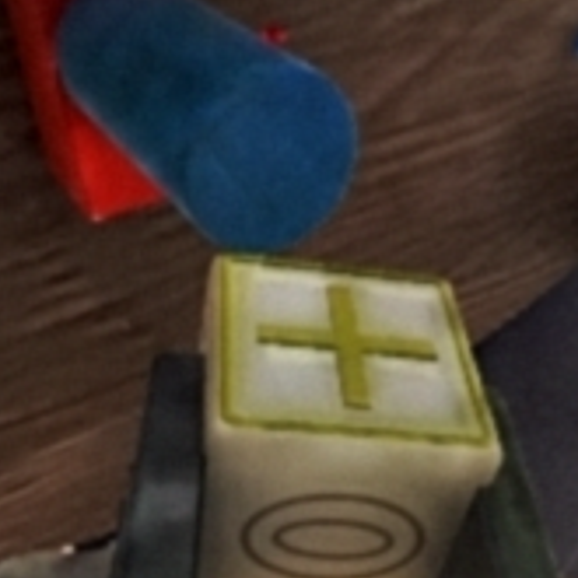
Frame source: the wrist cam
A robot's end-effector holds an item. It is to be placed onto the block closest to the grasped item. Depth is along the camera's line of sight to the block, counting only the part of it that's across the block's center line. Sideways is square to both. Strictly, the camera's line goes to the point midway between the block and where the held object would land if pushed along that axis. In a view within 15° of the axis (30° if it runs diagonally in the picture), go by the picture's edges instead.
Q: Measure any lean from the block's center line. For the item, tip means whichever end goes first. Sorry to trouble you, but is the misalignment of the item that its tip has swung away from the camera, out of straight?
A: Yes

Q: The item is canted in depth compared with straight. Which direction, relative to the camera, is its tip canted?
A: Away from the camera

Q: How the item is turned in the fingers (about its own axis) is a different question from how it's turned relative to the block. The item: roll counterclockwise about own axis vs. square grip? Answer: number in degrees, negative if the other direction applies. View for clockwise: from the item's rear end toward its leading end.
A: 0

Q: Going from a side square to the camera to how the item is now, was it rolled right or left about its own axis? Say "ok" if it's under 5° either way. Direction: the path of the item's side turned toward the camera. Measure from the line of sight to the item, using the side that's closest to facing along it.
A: right

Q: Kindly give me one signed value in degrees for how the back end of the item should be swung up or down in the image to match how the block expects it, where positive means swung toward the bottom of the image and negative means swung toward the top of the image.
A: -22°

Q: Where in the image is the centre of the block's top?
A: (276, 166)

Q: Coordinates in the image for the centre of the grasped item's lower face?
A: (312, 357)

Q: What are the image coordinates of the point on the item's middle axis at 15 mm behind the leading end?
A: (318, 437)

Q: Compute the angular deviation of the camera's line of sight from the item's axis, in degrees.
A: 39

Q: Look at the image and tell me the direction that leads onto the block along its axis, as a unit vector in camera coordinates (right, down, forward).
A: [-0.52, -0.53, 0.67]

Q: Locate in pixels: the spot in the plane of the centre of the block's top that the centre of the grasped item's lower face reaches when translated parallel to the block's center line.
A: (218, 260)

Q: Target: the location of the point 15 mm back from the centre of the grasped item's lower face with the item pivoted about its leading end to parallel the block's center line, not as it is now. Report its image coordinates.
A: (375, 422)

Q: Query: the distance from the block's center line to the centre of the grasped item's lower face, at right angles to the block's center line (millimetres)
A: 16.7

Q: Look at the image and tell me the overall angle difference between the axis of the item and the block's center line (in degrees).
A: 28
